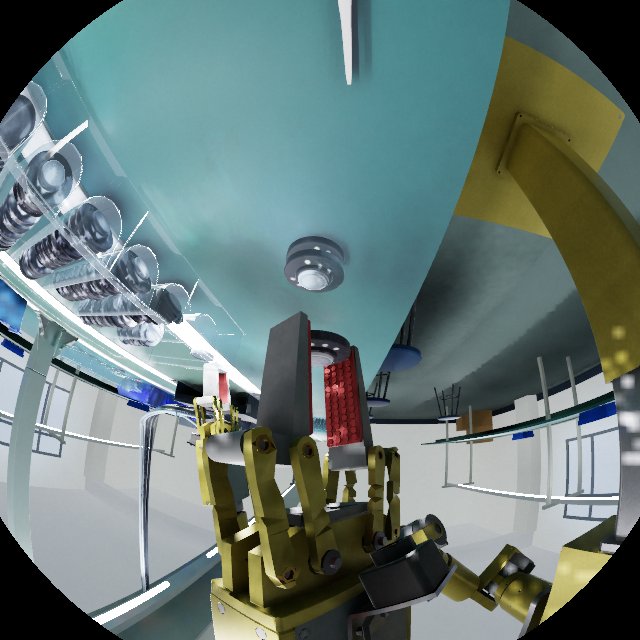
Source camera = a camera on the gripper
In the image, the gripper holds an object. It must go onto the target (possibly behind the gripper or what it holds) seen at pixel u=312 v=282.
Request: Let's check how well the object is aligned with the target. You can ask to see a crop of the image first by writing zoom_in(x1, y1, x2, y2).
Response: zoom_in(240, 240, 400, 400)
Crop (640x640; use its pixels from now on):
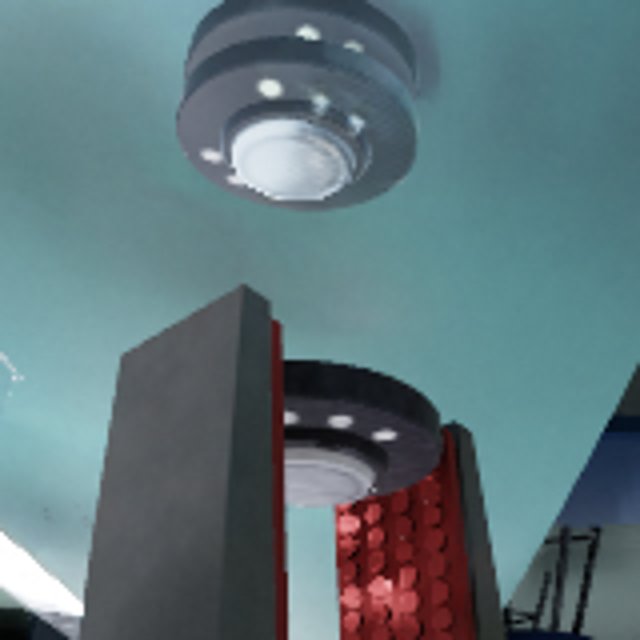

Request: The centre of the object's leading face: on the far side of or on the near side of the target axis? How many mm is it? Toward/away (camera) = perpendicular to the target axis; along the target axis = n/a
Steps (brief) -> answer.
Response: Leading end at (310, 420), target at (291, 168)
Gap along the axis ≈ 34.6 mm
Pushed straight on, it lands at (331, 212)
Its miss has a component of 39.1 px to the far side
Scale that way ≈ 3.82 px/mm
Offset = 39.1 / 3.82 = 10.2 mm
Answer: 10.2 mm to the far side

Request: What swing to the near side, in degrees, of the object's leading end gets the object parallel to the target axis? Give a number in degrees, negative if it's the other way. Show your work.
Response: Leading end at (310, 420)
10 mm back along its center line: (306, 487)
If it were straight, that would be at (302, 488)
The difference has a component of 1.1 px to the near side
At about 2.37 px/mm, that's 1.1 / 2.37 = 0.5 mm
Its tail end leans asin(0.5 / 10) = 3° that way, so its leading end points to the far side
Answer: +3

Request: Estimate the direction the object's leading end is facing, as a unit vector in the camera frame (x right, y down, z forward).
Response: [0.05, -0.86, 0.51]
